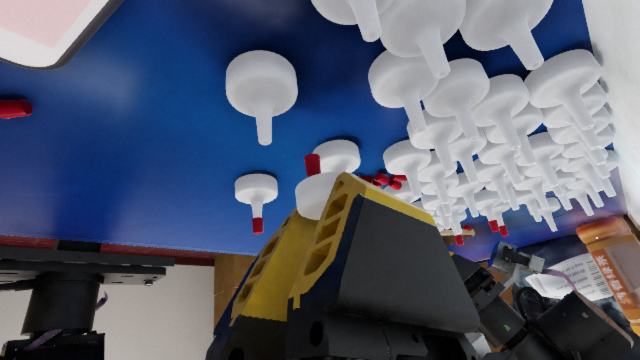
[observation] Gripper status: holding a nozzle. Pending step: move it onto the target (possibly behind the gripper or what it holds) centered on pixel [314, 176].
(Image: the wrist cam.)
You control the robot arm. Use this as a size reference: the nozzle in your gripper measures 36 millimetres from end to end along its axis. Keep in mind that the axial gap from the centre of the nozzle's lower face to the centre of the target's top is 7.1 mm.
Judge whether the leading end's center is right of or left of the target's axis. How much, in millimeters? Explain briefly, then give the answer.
Leading end at (328, 187), target at (314, 176)
Gap along the axis ≈ 7.1 mm
Pushed straight on, it lands at (326, 174)
Its miss has a component of 12.2 px right
Scale that way ≈ 2.02 px/mm
Offset = 12.2 / 2.02 = 6.0 mm
So: right, 6.0 mm
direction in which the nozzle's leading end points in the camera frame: [-0.12, -0.89, 0.44]
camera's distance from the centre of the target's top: 15.4 cm
